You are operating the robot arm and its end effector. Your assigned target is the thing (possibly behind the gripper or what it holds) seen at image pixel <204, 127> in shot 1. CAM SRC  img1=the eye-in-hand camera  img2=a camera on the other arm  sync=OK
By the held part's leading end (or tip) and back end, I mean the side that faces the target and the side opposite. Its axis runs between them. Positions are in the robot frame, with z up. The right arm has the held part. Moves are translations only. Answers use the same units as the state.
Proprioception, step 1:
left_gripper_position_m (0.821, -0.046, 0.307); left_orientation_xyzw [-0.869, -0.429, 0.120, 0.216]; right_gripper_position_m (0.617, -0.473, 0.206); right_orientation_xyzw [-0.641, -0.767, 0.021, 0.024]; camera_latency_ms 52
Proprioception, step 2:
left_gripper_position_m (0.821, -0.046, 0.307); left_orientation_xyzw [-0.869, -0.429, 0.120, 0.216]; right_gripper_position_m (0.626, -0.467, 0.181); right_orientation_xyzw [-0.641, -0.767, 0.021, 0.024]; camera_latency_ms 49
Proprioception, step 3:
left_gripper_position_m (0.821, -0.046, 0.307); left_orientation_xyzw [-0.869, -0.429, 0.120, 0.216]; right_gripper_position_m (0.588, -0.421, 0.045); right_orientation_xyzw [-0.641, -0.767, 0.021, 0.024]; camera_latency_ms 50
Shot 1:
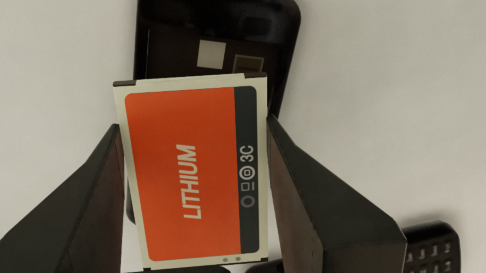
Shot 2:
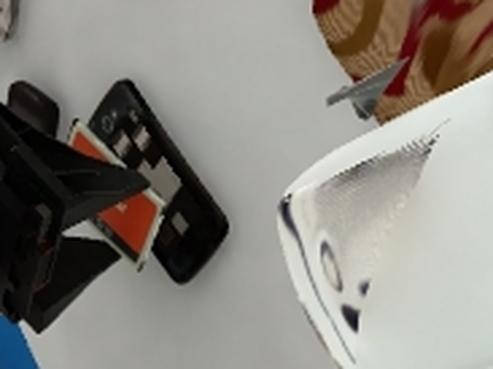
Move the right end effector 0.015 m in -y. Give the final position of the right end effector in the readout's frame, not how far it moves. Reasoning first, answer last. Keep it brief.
Now at (0.588, -0.421, 0.045)
Move by (0.000, -0.015, 0.000)
x: 0.588 + 0.000 = 0.588
y: -0.421 - 0.015 = -0.436
z: 0.045 + 0.000 = 0.045
So: (0.588, -0.436, 0.045)
